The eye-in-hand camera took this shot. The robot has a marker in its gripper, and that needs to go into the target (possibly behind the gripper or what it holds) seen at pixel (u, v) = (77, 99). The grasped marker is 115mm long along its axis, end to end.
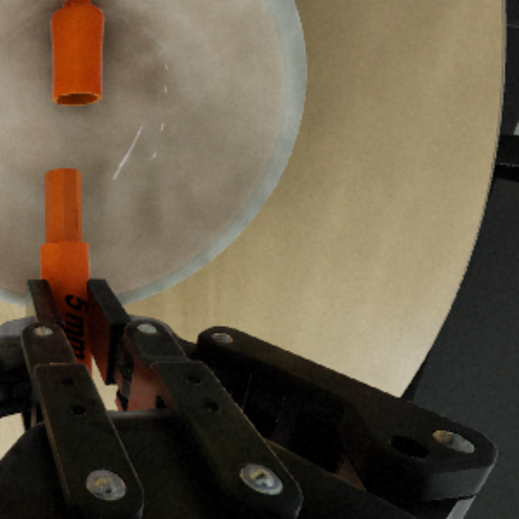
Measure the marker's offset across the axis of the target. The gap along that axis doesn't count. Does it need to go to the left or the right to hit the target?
right
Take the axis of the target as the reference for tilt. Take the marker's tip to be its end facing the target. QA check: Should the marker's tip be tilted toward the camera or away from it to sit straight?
The tip should be tilted 11° toward the camera.
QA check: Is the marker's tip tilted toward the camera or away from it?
The tip is tilted 11° away from the camera.
